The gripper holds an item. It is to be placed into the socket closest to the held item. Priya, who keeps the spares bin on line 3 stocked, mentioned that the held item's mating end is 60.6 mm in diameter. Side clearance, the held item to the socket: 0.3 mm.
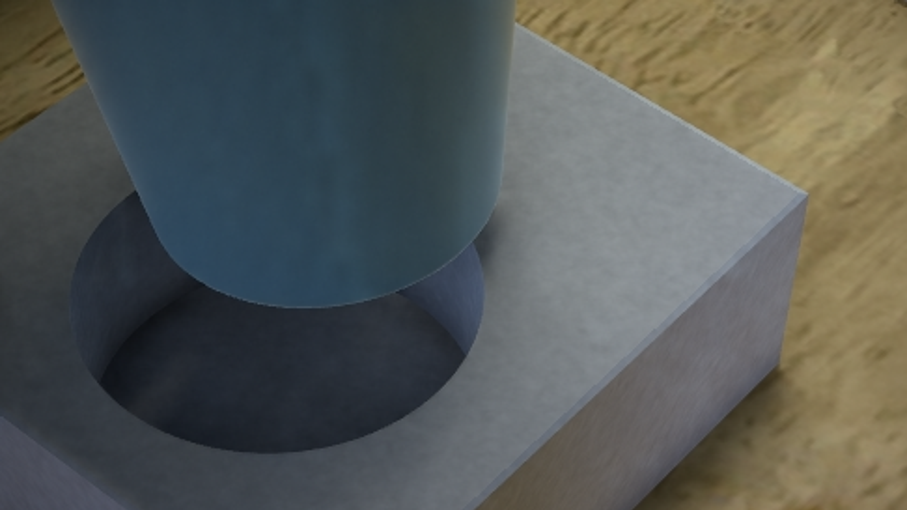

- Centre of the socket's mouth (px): (278, 290)
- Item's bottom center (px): (328, 194)
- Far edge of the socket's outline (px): (271, 145)
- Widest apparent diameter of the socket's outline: 416 px
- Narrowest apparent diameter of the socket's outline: 307 px
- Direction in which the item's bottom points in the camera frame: [0.05, 0.71, 0.70]
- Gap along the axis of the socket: 4.6 mm
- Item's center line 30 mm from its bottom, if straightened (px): (321, 47)
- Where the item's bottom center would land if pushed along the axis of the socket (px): (329, 216)

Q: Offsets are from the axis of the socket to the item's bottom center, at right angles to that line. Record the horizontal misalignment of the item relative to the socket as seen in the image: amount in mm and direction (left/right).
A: 8.3 mm right

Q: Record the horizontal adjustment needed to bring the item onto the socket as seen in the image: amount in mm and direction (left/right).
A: 8.3 mm left

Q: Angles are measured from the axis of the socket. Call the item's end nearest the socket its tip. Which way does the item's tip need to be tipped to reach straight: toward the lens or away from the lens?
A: Away from the lens, by 5°.

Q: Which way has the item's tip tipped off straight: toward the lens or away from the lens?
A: Toward the lens, by 5°.

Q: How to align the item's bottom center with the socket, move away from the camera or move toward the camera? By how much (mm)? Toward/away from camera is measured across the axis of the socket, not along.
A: Toward, 14.6 mm

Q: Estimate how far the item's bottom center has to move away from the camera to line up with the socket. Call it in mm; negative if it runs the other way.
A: -14.6

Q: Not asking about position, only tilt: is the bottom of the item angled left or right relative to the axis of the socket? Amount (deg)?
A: Right, 5°

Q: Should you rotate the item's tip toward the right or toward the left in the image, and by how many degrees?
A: Toward the left, 5°
